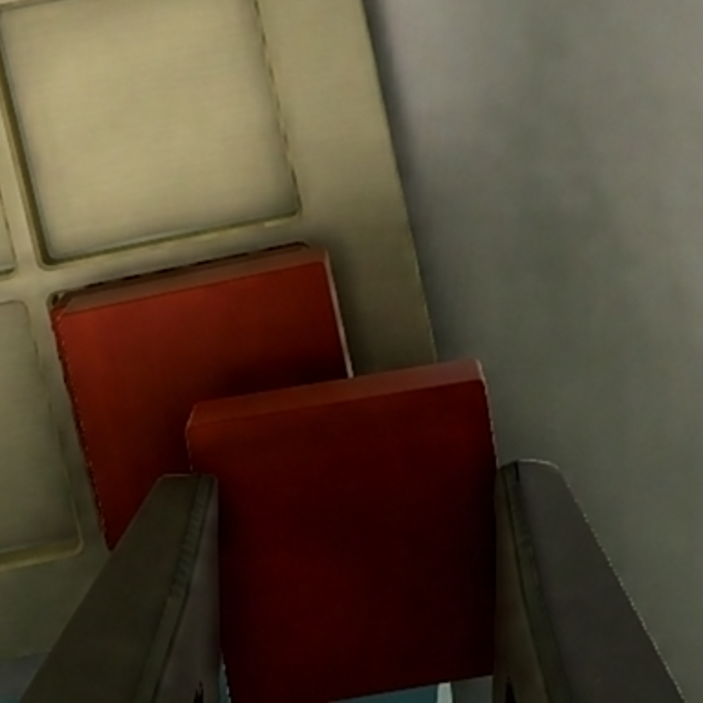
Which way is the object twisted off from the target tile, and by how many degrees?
Clockwise, 3°
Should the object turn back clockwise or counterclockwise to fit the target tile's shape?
counterclockwise
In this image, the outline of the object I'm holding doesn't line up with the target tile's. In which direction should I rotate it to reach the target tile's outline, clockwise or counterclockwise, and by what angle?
Counterclockwise, 3°.
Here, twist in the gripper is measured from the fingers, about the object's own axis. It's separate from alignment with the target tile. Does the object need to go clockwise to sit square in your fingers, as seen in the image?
Yes
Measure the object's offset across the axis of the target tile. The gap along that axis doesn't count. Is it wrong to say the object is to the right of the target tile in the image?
No
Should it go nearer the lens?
Yes
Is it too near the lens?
No
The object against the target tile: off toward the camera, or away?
away
